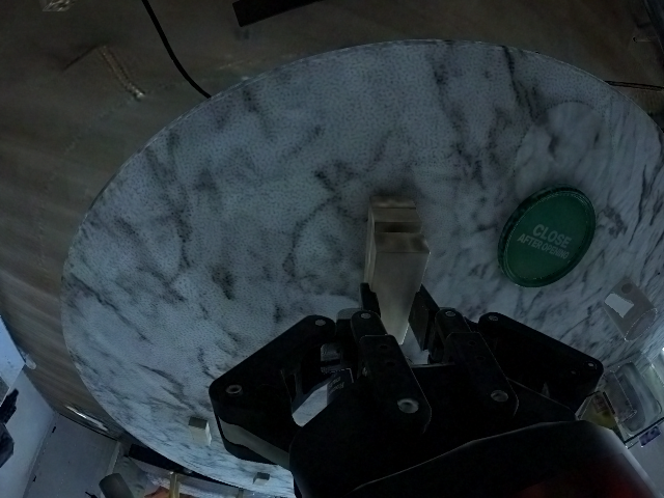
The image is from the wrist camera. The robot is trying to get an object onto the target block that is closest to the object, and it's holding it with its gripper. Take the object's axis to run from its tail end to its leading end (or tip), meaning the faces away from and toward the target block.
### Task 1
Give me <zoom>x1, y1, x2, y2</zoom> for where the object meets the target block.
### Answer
<zoom>290, 190, 490, 390</zoom>
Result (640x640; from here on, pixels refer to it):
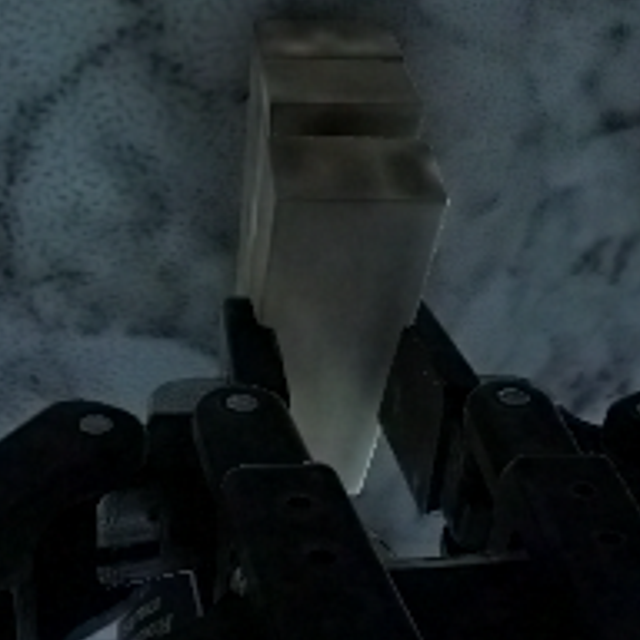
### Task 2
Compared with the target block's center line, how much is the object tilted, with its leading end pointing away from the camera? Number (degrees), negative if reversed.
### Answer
-4.9
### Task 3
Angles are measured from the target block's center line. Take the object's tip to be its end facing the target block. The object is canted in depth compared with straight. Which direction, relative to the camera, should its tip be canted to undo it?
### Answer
Away from the camera
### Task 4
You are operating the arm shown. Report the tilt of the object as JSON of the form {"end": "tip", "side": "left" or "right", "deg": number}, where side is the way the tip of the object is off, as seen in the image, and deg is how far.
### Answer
{"end": "tip", "side": "right", "deg": 2.0}
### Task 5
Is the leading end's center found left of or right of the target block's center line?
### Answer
left
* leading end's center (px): (316, 308)
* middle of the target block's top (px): (324, 287)
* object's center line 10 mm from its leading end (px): (323, 352)
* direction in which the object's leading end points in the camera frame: [0.01, -0.64, 0.77]
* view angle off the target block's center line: 41.5 degrees
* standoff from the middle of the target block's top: 5.2 mm
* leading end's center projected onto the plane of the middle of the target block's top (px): (312, 289)
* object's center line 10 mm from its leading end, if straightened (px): (324, 348)
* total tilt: 5.3 degrees
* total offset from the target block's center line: 2.3 mm
